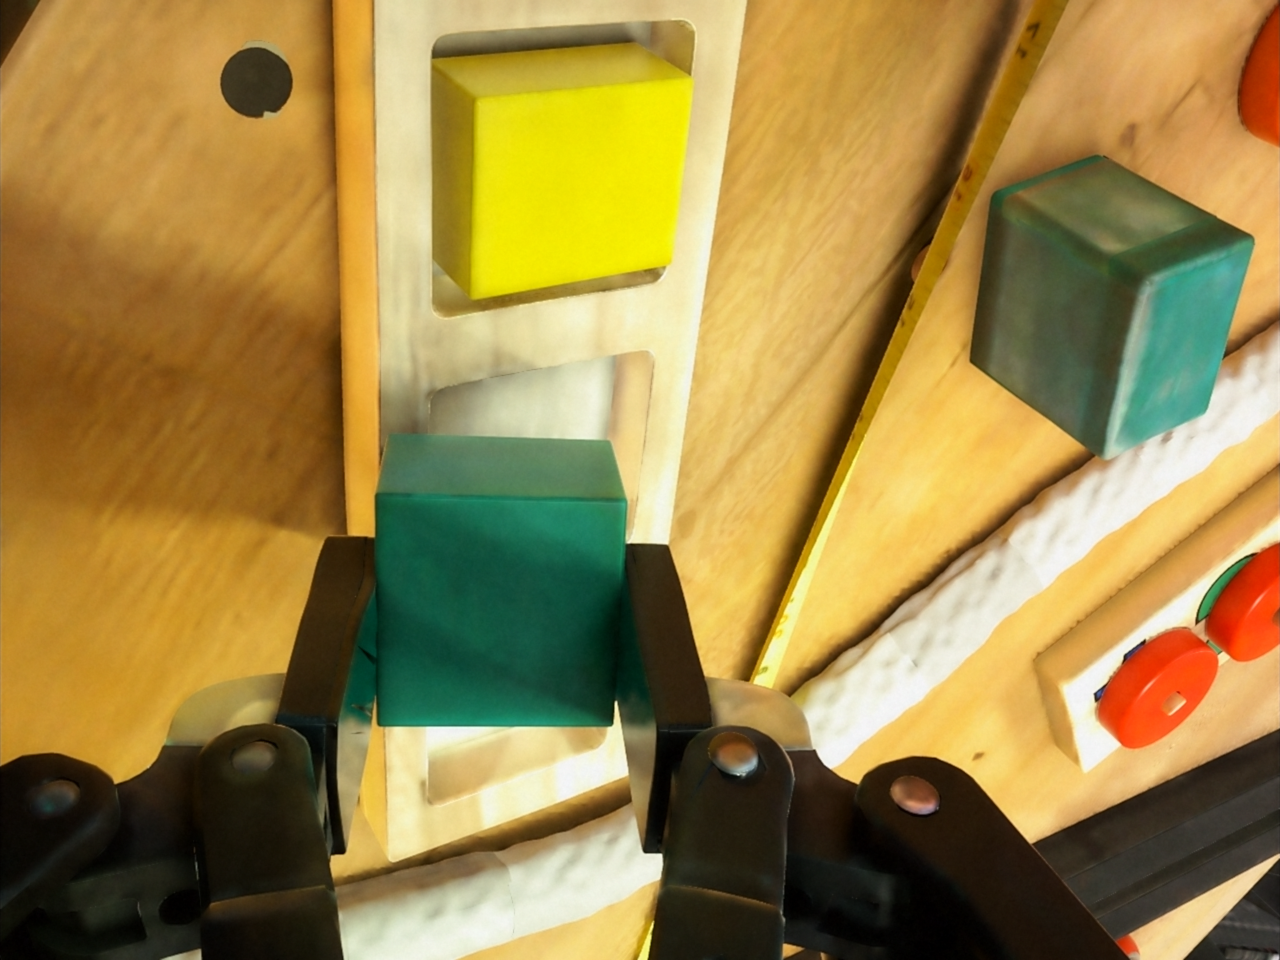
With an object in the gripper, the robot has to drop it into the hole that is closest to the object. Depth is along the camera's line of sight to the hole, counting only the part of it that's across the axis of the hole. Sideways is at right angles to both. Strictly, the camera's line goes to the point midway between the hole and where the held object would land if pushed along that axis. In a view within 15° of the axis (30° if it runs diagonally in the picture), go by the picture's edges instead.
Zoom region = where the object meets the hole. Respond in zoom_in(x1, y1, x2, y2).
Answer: zoom_in(140, 170, 750, 780)
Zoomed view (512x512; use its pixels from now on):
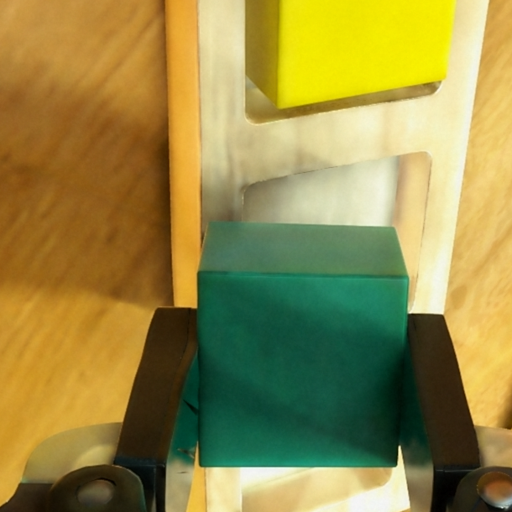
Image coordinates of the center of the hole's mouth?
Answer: (336, 255)
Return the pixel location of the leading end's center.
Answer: (300, 313)
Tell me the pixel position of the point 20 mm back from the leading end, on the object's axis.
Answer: (301, 365)
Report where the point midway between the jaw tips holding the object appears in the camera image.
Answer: (301, 346)
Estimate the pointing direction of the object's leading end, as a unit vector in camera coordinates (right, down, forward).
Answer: [-0.11, -0.36, 0.93]
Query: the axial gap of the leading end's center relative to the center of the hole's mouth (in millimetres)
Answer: 13.3 mm
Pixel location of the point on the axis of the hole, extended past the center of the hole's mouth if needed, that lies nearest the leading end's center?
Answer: (368, 295)
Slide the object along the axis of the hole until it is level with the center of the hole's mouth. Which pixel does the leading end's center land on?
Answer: (270, 272)
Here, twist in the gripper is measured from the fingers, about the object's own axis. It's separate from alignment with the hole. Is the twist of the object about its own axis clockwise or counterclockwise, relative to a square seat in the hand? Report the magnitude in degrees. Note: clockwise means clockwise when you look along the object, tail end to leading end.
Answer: 0°
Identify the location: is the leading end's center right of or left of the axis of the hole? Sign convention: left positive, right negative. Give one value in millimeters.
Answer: +11.5
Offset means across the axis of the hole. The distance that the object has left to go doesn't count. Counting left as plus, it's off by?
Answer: 11.5 mm
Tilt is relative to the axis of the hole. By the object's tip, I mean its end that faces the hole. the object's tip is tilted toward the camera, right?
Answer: no
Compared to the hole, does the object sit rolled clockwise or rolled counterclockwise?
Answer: Clockwise
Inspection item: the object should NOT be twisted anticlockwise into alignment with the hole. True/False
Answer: False
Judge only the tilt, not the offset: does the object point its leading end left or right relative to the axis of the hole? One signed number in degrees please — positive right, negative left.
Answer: +12
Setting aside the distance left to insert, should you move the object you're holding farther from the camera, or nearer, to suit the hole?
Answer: Farther
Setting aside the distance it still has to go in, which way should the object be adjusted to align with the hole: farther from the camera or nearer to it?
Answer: Farther
